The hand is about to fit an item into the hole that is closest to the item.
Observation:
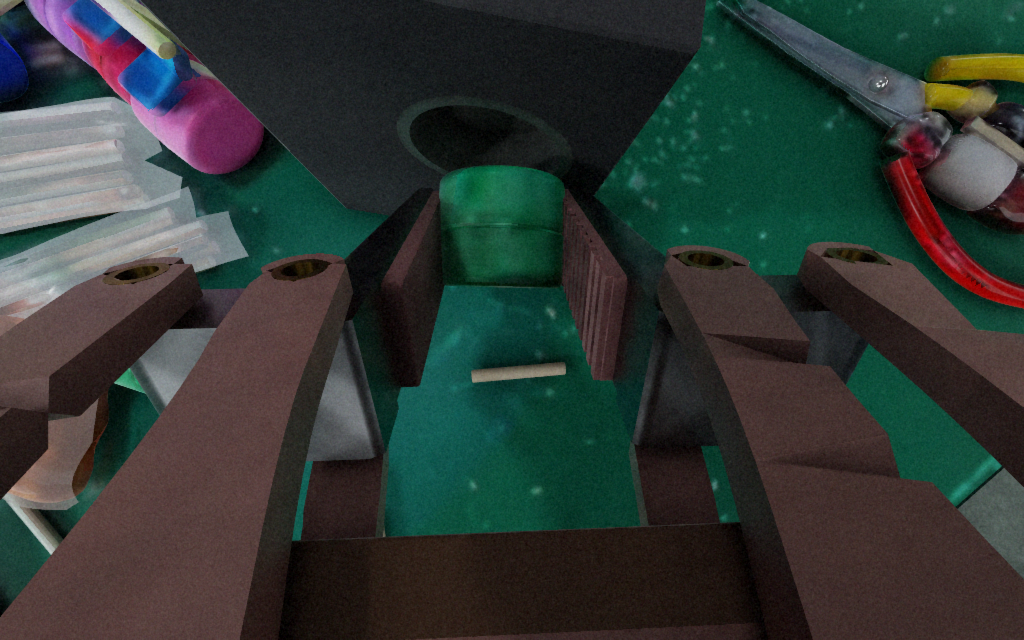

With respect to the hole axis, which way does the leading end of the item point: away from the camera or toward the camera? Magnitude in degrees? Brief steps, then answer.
If it were straight, the item would be seen about 67° from end-on
It's seen about 75° from end-on
Its tail end leans 75 - 67 = 8° away from the camera, so its leading end points toward the camera
Answer: toward, 8°

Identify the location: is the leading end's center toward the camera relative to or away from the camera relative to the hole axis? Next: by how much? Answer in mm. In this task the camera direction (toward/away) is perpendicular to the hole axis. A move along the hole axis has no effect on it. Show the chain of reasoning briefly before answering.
Leading end at [502, 182], hole at [485, 152]
Gap along the axis ≈ 5.9 mm
Pushed straight in, it lands at [506, 160]
Its miss has a component of 4.3 px away from the camera
Scale that way ≈ 1.89 px/mm
Offset = 4.3 / 1.89 = 2.3 mm
Answer: away, 2.3 mm

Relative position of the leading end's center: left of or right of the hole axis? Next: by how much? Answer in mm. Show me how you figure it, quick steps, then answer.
Leading end at [502, 182], hole at [485, 152]
Gap along the axis ≈ 5.9 mm
Pushed straight in, it lands at [506, 160]
Its miss has a component of 21.3 px right
Scale that way ≈ 3.98 px/mm
Offset = 21.3 / 3.98 = 5.4 mm
Answer: right, 5.4 mm

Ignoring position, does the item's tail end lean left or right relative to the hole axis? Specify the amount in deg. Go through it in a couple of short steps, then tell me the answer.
Leading end at [502, 182]
20 mm back along its center line: [500, 261]
If it were straight, that would be at [490, 259]
The difference has a component of 11.0 px right
At about 3.93 px/mm, that's 11.0 / 3.93 = 2.8 mm
Its tail end leans asin(2.8 / 20) = 8° that way, so its leading end points left
Answer: right, 8°
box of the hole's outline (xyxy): [409, 105, 560, 185]
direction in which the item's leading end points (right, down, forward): [0.02, -1.00, -0.07]
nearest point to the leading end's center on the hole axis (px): [482, 174]
